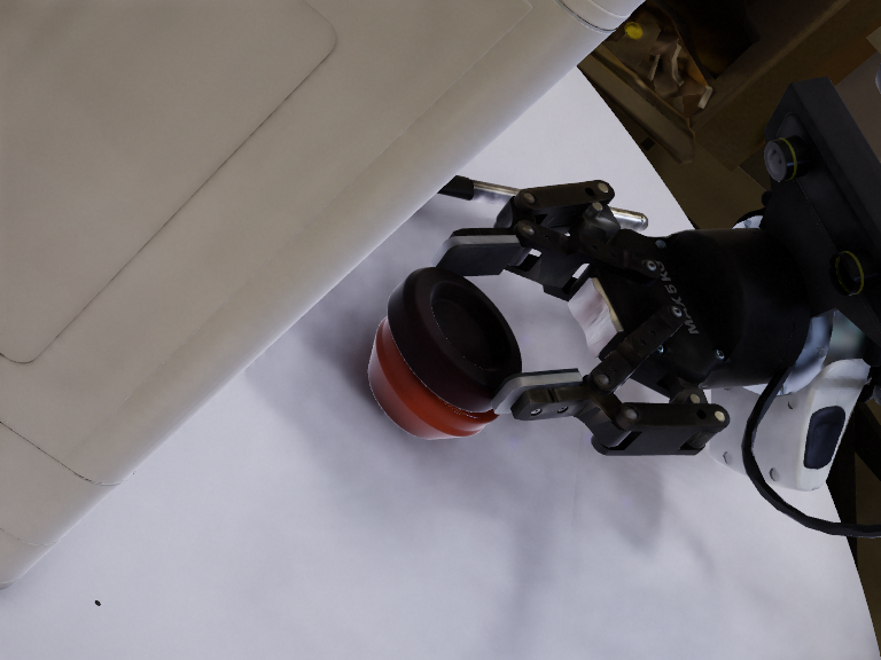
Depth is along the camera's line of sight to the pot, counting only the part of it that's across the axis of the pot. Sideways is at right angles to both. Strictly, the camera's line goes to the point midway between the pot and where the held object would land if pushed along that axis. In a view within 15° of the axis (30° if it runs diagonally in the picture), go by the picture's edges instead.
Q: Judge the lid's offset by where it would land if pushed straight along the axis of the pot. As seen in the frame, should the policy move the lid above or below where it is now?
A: Below

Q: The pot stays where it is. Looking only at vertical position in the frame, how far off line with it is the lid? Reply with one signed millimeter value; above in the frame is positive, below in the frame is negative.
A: +5 mm

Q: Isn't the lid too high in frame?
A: Yes

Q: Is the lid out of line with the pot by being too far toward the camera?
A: Yes
